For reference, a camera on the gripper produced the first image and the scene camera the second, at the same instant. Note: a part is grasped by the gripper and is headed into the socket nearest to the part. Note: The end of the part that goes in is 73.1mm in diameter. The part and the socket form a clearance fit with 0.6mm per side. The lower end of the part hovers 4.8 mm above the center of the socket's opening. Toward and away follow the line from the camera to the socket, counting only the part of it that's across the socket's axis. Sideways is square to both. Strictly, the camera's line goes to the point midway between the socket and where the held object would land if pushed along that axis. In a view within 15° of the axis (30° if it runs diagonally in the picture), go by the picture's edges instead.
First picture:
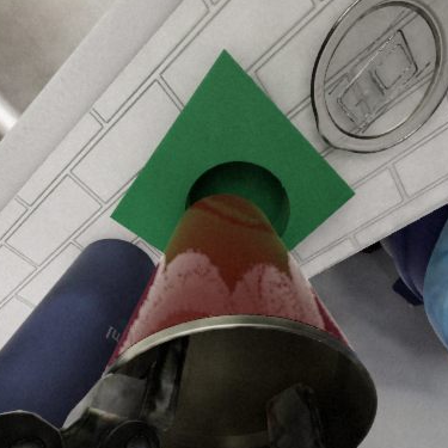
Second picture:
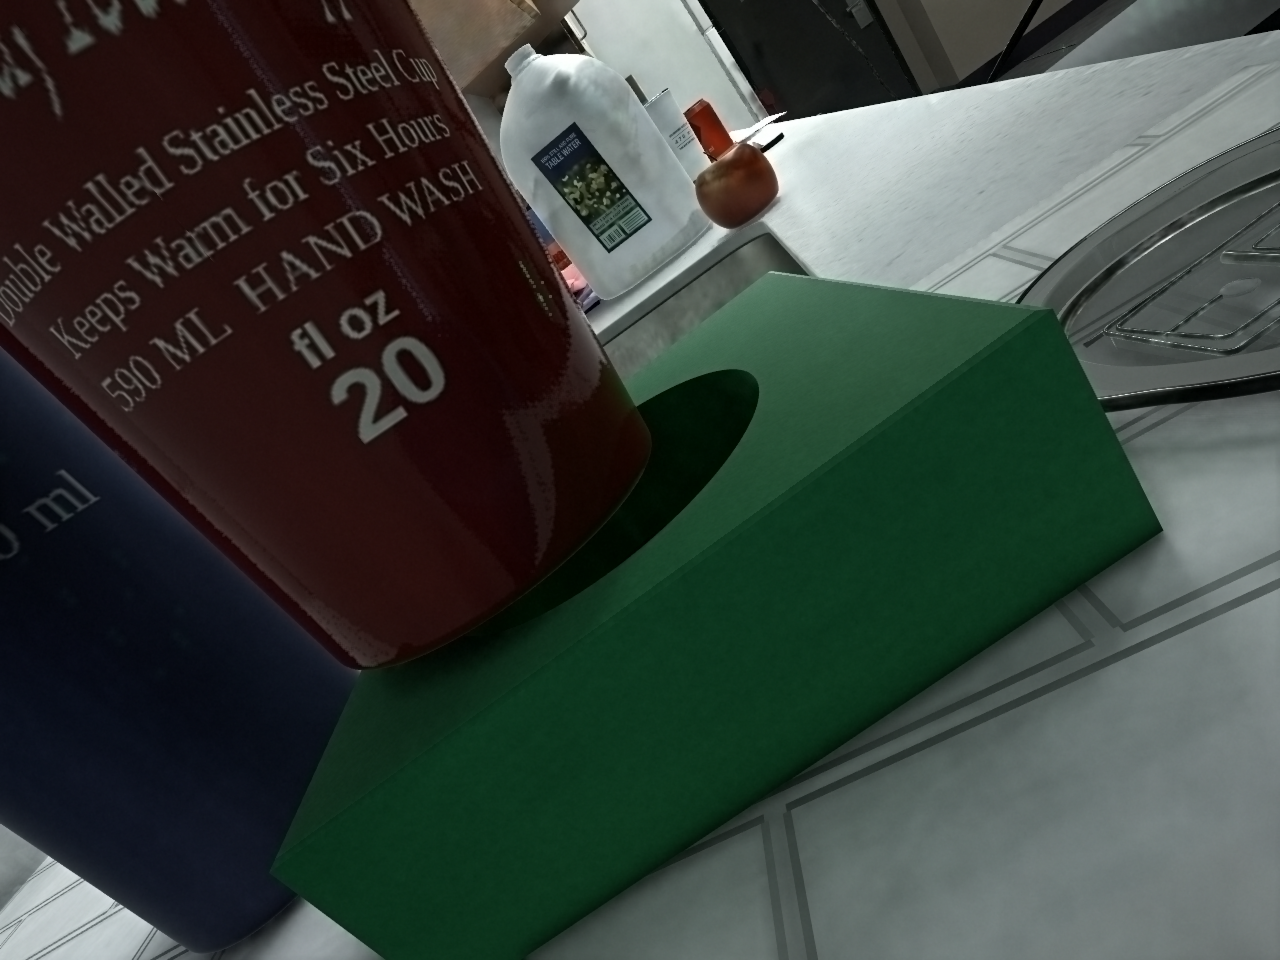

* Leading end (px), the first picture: (224, 240)
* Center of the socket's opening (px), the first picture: (237, 215)
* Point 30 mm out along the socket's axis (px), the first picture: (238, 235)
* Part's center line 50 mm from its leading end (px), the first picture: (226, 276)
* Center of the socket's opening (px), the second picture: (595, 489)
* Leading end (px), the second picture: (501, 538)
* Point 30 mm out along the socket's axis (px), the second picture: (494, 367)
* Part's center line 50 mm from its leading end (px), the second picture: (326, 311)
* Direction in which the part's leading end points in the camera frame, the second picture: [0.53, 0.79, 0.31]
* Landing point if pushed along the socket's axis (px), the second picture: (517, 555)
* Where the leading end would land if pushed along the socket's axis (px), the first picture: (224, 237)

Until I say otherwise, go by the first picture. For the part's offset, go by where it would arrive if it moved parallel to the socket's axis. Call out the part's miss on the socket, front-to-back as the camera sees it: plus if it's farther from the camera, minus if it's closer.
+17.3 mm

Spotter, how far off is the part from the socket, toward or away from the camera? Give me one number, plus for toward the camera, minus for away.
-17.3 mm

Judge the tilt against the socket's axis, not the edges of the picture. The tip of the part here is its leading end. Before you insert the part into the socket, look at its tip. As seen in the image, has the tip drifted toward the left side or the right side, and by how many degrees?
The left side, 3 degrees

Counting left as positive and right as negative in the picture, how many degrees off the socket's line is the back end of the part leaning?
-3°

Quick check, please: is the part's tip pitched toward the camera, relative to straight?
No

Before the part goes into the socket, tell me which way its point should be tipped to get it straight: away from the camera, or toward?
Toward

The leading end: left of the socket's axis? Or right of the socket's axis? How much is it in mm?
Left, 9.7 mm

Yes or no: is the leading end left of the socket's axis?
Yes
